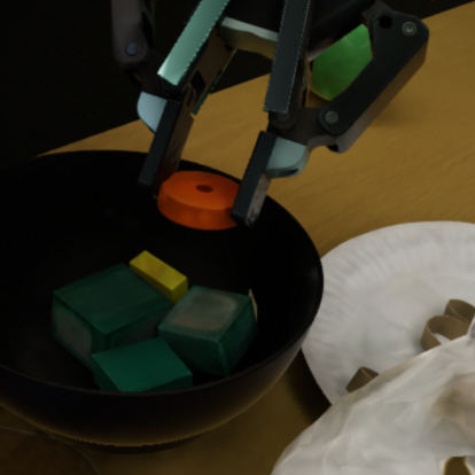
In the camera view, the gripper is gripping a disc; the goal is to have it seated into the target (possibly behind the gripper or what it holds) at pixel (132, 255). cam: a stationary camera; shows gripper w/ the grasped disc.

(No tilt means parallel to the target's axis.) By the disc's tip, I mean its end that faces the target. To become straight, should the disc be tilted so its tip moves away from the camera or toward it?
It should be tilted so its tip moves away from the camera.
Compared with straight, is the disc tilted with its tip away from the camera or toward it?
It's tilted with its tip toward the camera.
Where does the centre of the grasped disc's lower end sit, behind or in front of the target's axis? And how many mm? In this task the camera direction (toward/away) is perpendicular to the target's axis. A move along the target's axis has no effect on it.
3.9 mm in front
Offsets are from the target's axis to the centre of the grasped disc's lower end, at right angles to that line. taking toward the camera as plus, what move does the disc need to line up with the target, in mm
-3.9 mm
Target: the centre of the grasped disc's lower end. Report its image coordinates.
(200, 211)
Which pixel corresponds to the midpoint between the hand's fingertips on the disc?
(194, 210)
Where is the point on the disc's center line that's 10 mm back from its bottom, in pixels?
(203, 189)
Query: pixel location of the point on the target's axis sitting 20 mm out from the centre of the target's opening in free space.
(135, 218)
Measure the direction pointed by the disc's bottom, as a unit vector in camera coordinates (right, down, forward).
[-0.23, 0.84, 0.50]
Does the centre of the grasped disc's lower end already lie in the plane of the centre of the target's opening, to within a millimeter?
no
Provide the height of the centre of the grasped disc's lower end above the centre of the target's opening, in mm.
30.9
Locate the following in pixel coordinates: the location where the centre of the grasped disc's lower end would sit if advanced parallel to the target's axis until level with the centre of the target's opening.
(192, 268)
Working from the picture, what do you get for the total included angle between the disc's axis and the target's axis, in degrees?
10
